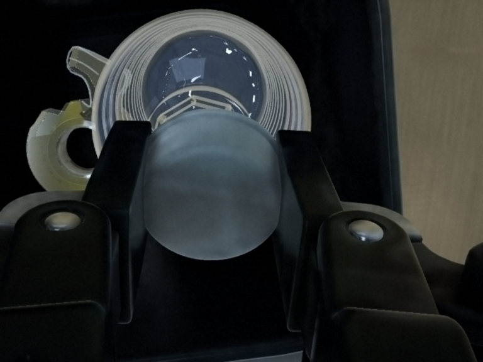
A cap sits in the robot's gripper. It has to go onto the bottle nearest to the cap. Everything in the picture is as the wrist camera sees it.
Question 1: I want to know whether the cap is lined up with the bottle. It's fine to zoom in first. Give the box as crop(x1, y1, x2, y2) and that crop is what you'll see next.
crop(100, 40, 320, 260)
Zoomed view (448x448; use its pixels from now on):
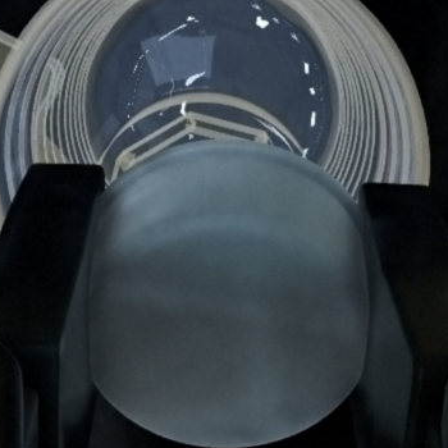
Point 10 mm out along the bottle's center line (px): (202, 242)

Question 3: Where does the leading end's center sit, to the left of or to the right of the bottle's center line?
Right
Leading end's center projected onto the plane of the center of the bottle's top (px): (226, 254)
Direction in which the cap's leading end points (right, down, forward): [-0.03, -0.59, 0.81]

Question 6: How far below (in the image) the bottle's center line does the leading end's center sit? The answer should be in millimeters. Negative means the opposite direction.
3.1

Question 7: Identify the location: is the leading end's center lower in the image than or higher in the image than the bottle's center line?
Lower
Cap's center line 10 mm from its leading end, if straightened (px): (227, 290)

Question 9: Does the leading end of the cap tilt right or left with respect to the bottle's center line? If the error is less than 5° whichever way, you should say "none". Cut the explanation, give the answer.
none

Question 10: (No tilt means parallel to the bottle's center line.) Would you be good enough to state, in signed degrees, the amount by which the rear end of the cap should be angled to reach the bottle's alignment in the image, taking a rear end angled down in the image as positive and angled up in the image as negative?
-23°

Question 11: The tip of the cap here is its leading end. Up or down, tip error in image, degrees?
Up 23°
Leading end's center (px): (227, 267)
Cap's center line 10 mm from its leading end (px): (226, 330)

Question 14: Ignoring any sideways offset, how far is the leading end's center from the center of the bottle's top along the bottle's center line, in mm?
Unclear when looking along the axis: probably 0 to 12 mm. A look from the side would settle it.
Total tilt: 23°
